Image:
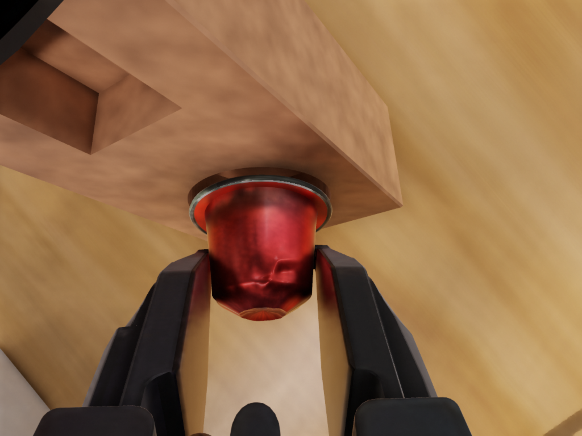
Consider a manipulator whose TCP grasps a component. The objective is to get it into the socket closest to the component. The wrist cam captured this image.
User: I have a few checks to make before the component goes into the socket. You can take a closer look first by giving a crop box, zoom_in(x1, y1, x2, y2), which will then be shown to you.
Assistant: zoom_in(130, 90, 380, 340)
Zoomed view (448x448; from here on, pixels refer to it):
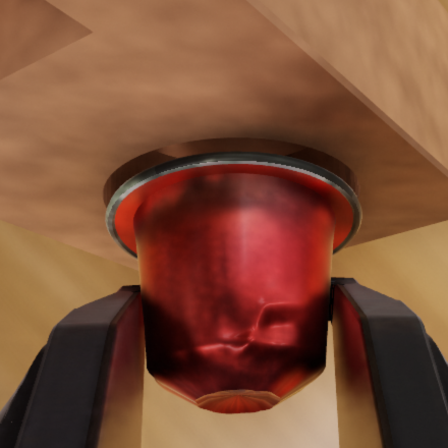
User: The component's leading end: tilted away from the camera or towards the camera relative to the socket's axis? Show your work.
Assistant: If it were straight, the component would be seen about 67° from end-on
It's seen about 61° from end-on
Its tail end leans 67 - 61 = 6° towards the camera, so its leading end points away from the camera
Final answer: Away
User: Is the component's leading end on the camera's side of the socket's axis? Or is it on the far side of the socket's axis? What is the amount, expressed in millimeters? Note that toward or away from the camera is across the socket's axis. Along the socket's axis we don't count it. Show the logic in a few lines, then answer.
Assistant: Leading end at (235, 218), socket at (232, 199)
Gap along the axis ≈ 4.6 mm
Pushed straight in, it lands at (234, 190)
Its miss has a component of 9.3 px towards the camera
Scale that way ≈ 2.8 px/mm
Offset = 9.3 / 2.8 = 3.3 mm
Final answer: 3.3 mm to the camera's side
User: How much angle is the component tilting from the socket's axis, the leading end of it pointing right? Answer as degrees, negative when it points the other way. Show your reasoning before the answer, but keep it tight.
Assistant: Leading end at (235, 218)
20 mm back along its center line: (237, 347)
If it were straight, that would be at (238, 351)
The difference has a component of 1.4 px left
At about 7.34 px/mm, that's 1.4 / 7.34 = 0.2 mm
Its tail end leans asin(0.2 / 20) = 1° that way, so its leading end points right
Final answer: 1
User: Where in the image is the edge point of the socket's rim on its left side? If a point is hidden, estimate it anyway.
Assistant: (103, 202)
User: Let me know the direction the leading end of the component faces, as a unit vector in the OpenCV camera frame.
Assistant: [-0.05, -0.88, 0.47]
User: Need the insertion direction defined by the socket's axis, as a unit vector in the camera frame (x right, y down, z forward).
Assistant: [-0.05, -0.92, 0.38]
